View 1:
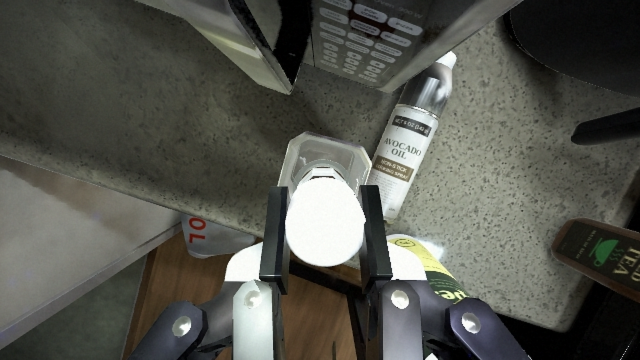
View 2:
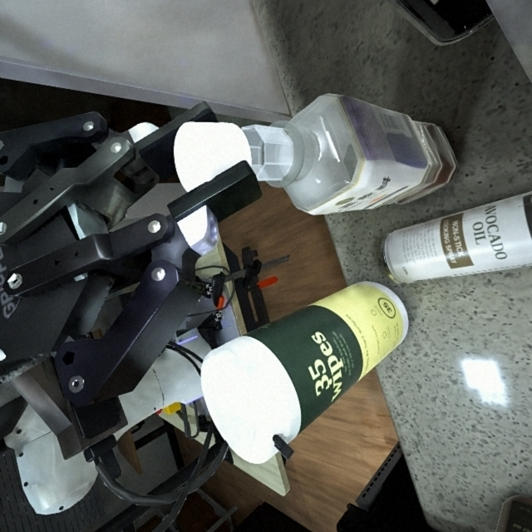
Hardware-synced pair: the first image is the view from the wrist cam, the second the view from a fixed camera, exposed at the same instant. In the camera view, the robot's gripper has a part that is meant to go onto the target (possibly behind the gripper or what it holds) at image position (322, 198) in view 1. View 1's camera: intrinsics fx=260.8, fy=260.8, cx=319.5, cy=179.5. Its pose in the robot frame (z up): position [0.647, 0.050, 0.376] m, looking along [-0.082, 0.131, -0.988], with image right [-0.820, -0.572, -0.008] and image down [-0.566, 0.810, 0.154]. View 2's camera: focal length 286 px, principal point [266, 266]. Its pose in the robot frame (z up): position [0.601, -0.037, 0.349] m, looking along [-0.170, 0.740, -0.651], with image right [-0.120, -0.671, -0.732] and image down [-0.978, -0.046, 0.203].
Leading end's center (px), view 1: [323, 212]
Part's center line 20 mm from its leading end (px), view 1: [325, 230]
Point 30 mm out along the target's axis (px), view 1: [323, 217]
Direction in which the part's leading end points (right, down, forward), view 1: [-0.01, -0.22, 0.98]
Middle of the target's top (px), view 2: [248, 154]
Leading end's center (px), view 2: [230, 160]
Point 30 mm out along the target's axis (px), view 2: [192, 150]
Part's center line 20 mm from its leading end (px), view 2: [192, 161]
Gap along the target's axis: 8.7 mm
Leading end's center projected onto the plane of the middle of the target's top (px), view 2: [245, 161]
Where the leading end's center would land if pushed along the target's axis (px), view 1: [323, 206]
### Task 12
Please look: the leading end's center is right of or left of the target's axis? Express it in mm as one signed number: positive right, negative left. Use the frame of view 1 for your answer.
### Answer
+0.4
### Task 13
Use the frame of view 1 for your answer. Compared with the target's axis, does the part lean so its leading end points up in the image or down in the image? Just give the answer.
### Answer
Up
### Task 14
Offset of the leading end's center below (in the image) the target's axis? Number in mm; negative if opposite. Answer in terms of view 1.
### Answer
+4.0
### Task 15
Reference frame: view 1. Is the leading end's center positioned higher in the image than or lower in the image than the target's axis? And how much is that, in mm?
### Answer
Lower, 4.0 mm
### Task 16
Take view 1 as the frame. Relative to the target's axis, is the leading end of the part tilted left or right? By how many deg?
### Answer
Left, 1 degree
